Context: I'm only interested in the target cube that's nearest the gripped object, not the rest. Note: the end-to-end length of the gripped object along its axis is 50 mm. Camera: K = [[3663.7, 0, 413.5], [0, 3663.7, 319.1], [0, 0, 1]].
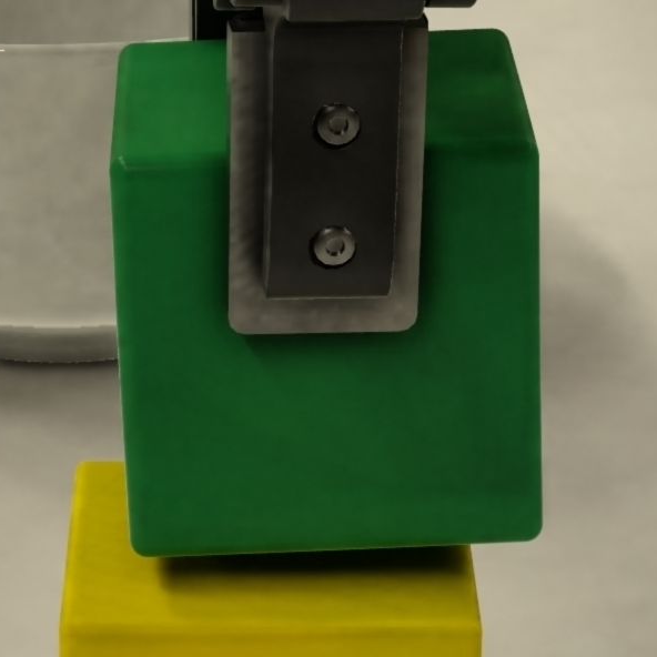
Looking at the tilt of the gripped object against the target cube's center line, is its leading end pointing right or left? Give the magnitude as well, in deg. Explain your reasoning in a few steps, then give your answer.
Leading end at [332, 476]
10 mm back along its center line: [329, 401]
If it were straight, that would be at [333, 401]
The difference has a component of 3.9 px left
At about 8.11 px/mm, that's 3.9 / 8.11 = 0.5 mm
Its upper end leans asin(0.5 / 10) = 3° that way, so its leading end points right
Answer: Right, 3°
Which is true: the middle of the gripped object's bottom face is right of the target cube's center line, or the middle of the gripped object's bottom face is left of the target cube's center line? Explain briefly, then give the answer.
Leading end at [332, 476], target cube at [269, 537]
Gap along the axis ≈ 4.8 mm
Pushed straight on, it lands at [331, 511]
Its miss has a component of 61.7 px right
Scale that way ≈ 8.09 px/mm
Offset = 61.7 / 8.09 = 7.6 mm
Answer: Right
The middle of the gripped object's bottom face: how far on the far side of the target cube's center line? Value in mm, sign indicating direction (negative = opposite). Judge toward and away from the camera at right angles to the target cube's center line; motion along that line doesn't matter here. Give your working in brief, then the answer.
Leading end at [332, 476], target cube at [269, 537]
Gap along the axis ≈ 4.8 mm
Pushed straight on, it lands at [331, 511]
Its miss has a component of 26.1 px away from the camera
Scale that way ≈ 3.31 px/mm
Offset = 26.1 / 3.31 = 7.9 mm
Answer: 7.9
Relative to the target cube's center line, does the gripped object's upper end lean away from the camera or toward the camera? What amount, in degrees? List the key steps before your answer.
If it were straight, the gripped object would be seen about 67° from end-on
It's seen about 67° from end-on
Its upper end leans 67 - 67 = 0°
Answer: 0°
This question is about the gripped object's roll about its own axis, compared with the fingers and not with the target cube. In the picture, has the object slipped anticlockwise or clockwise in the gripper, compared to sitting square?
clockwise
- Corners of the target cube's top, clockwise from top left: [74, 456], [461, 458], [484, 625], [55, 624]
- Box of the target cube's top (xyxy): [55, 456, 484, 625]
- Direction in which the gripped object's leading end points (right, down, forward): [0.03, 0.94, 0.35]
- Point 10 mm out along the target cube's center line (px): [270, 462]
